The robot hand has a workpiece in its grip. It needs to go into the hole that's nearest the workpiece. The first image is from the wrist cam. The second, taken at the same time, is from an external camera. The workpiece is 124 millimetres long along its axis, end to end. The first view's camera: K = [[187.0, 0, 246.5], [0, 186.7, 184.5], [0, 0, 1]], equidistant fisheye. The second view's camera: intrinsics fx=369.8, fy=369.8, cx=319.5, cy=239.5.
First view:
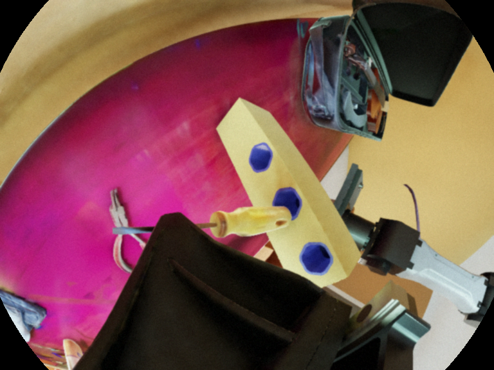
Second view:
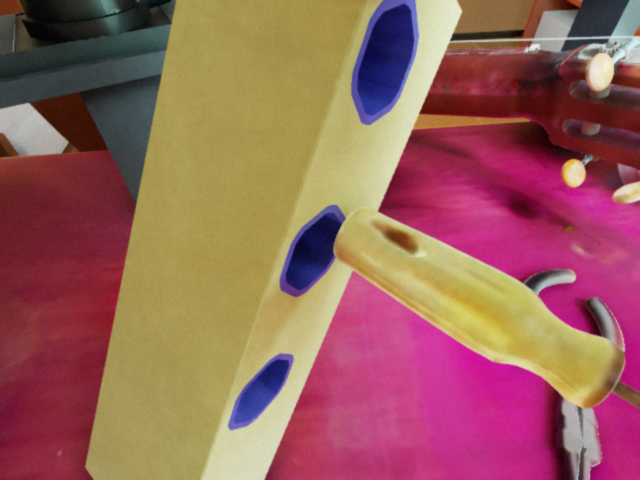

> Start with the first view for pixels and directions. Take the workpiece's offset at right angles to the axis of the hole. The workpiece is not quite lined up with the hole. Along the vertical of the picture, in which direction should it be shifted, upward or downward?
Upward
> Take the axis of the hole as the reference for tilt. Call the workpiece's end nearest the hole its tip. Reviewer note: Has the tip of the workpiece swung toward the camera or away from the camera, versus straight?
The tip has swung 2.1° toward the camera.
